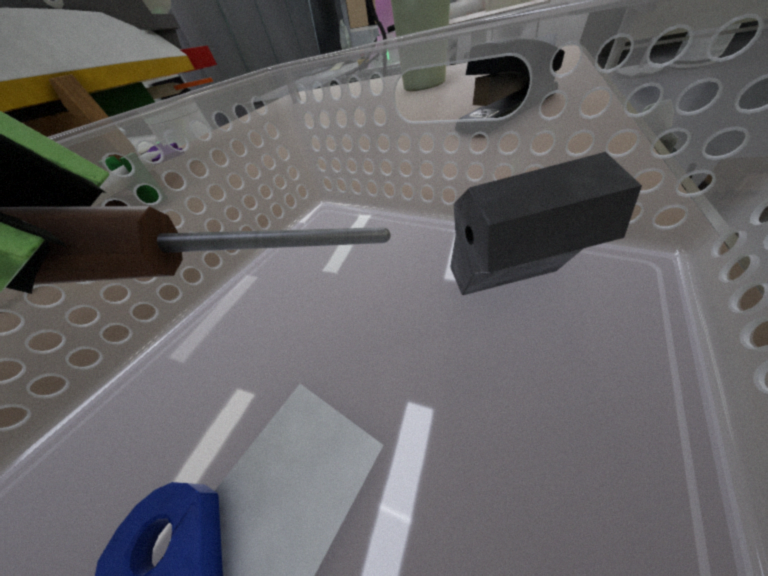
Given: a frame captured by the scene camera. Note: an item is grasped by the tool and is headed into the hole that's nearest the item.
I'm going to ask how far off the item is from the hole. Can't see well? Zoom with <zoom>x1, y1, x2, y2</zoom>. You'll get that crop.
<zoom>280, 120, 520, 360</zoom>
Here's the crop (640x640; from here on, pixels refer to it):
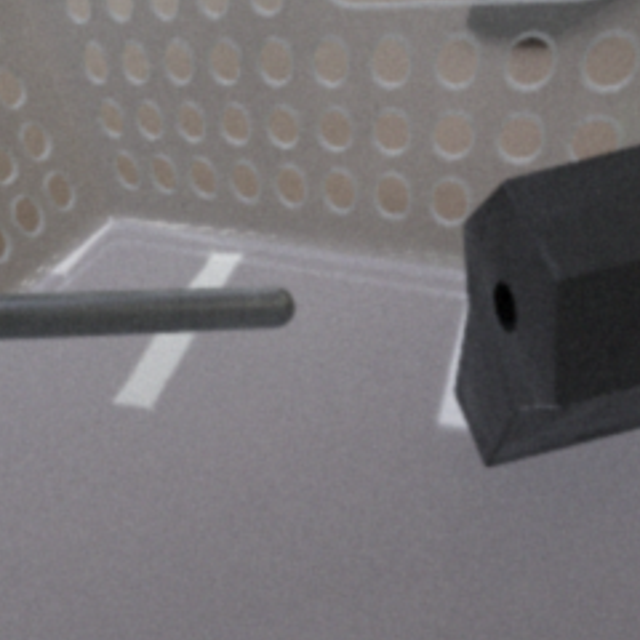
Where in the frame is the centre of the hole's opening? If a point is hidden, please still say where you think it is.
(504, 307)
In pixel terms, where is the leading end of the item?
(294, 306)
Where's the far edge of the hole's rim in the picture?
(495, 308)
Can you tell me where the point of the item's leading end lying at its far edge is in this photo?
(289, 308)
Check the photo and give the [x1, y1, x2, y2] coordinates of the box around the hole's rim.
[493, 281, 516, 332]
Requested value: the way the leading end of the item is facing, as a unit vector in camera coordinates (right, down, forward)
[0.97, -0.09, 0.23]
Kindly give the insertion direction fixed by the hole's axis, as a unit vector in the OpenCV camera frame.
[0.97, -0.25, -0.01]
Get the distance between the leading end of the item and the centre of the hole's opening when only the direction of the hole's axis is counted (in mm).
24 mm
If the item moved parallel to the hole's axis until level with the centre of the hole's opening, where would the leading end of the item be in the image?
(483, 257)
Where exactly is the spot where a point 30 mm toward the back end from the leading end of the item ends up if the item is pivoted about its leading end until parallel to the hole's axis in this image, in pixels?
(55, 369)
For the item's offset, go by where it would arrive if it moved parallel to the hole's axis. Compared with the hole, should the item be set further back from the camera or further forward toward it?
Further forward
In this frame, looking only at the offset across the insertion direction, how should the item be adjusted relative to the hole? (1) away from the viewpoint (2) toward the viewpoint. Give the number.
2
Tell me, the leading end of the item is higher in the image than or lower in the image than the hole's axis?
higher
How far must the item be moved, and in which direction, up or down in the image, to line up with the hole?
6 mm down
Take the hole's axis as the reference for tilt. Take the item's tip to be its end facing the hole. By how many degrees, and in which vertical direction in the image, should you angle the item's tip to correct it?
11° up
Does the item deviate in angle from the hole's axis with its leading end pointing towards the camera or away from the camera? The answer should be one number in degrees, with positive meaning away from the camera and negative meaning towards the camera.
13
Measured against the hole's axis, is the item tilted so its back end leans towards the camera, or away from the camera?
towards
